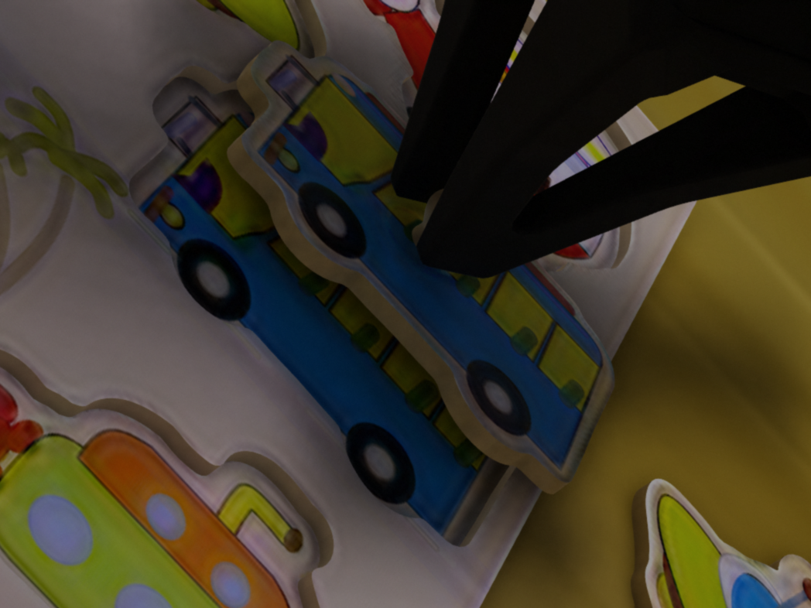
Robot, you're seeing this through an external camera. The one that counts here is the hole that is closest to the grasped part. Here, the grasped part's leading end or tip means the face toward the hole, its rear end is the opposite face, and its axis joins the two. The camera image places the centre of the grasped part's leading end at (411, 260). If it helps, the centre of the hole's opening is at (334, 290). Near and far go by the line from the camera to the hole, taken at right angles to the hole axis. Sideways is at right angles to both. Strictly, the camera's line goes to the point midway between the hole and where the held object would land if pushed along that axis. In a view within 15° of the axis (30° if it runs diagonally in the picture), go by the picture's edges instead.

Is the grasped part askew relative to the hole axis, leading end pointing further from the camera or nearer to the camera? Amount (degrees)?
6° nearer
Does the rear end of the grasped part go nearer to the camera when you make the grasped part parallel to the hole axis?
yes
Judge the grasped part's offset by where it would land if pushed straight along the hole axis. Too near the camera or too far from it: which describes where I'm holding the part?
Too far from it.
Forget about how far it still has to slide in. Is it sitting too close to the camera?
No
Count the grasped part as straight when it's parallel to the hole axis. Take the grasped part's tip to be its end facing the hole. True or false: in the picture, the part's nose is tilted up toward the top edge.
False
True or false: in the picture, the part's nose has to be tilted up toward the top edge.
True
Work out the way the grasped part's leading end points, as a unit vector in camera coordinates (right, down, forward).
[-0.69, 0.55, 0.47]
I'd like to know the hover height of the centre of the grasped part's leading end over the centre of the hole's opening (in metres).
0.004
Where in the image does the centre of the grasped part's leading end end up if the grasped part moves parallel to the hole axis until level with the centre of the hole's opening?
(394, 273)
